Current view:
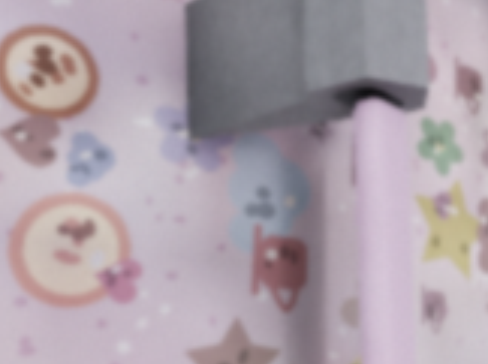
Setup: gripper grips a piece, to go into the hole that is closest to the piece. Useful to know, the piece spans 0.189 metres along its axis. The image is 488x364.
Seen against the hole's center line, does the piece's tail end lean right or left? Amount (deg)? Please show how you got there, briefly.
Leading end at (380, 103)
50 mm back along its center line: (386, 325)
If it were straight, that would be at (389, 325)
The difference has a component of 3.0 px left
At about 4.49 px/mm, that's 3.0 / 4.49 = 0.7 mm
Its tail end leans asin(0.7 / 50) = 1° that way, so its leading end points right
So: left, 1°

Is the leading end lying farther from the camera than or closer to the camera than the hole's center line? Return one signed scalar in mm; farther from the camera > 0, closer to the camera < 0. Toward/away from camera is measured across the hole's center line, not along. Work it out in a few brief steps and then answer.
Leading end at (380, 103), hole at (369, 100)
Gap along the axis ≈ 1.7 mm
Pushed straight in, it lands at (380, 96)
Its miss has a component of 4.1 px closer to the camera
Scale that way ≈ 1.41 px/mm
Offset = 4.1 / 1.41 = 2.9 mm
So: -2.9

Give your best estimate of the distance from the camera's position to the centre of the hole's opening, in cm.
14.5 cm

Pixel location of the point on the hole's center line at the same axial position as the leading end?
(369, 107)
